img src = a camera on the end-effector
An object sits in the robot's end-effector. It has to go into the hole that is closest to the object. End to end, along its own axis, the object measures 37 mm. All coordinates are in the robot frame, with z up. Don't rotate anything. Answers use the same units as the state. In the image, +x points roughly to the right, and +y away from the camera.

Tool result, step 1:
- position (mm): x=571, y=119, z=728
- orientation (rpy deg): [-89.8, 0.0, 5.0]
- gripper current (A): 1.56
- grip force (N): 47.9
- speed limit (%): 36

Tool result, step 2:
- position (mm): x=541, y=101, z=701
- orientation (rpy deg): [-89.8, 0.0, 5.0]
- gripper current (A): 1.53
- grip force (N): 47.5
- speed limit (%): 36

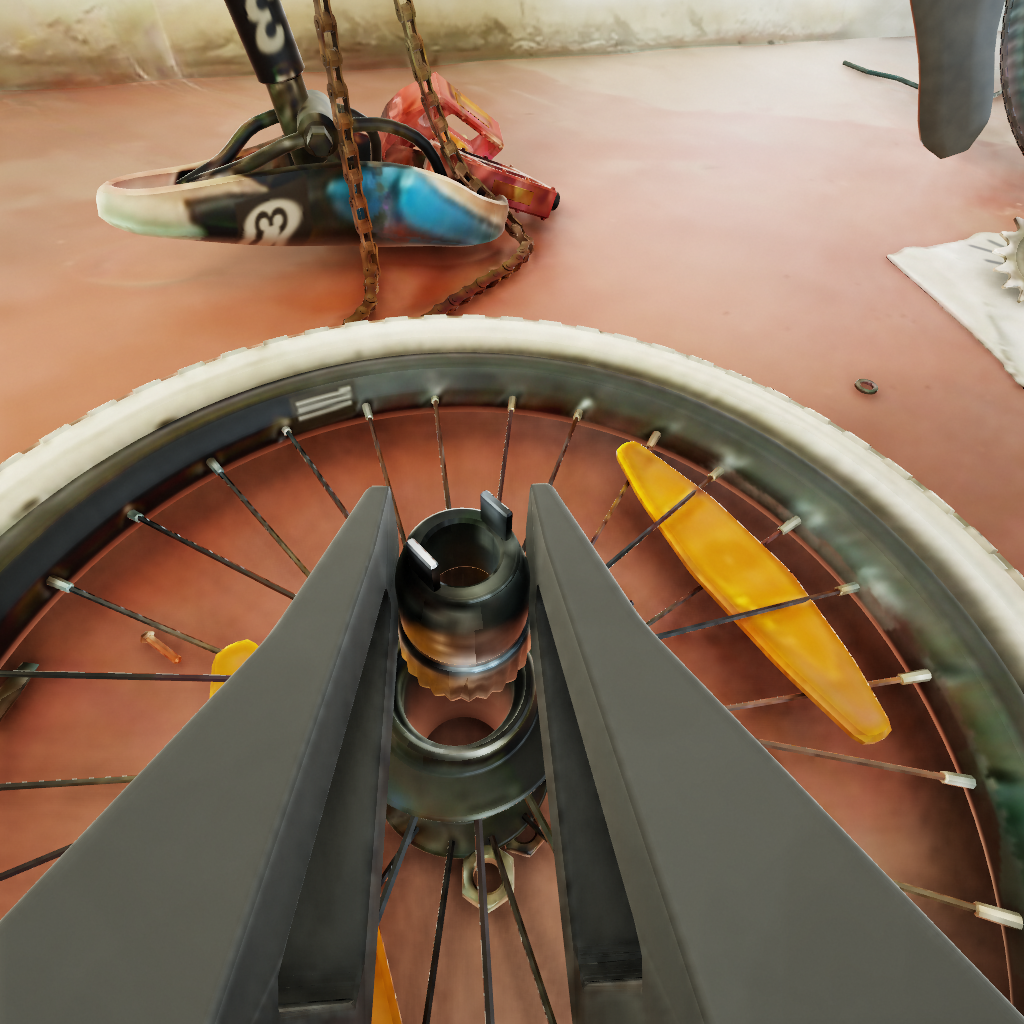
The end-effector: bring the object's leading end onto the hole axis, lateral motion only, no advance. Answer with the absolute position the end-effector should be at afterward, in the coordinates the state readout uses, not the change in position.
x=537, y=109, z=701

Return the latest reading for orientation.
[-89.8, 0.0, 5.0]

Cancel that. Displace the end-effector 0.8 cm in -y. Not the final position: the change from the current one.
x=0, y=-8, z=0

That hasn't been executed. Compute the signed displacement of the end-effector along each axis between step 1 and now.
x=-30, y=-18, z=-27
